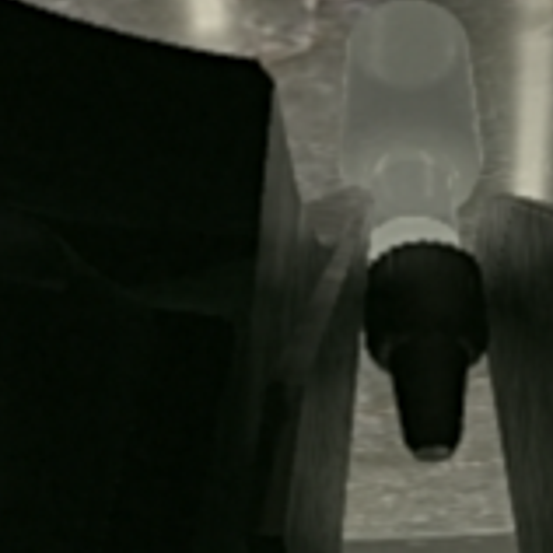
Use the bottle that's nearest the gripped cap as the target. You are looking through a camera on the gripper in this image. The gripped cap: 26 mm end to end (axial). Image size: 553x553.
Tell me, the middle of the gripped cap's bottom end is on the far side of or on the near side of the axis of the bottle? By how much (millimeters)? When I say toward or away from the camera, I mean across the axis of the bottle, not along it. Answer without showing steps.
4.4 mm to the far side
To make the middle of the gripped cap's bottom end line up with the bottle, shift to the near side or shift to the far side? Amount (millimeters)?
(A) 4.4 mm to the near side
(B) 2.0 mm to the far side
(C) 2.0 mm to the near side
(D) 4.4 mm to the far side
A
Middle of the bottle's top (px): (412, 246)
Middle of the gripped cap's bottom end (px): (423, 276)
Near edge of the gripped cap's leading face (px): (422, 238)
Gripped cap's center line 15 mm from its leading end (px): (429, 375)
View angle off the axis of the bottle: 50.4°
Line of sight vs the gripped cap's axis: 52.8°
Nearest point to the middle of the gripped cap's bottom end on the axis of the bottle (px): (413, 255)
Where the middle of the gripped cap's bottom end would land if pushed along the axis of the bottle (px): (423, 268)
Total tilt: 0.7°
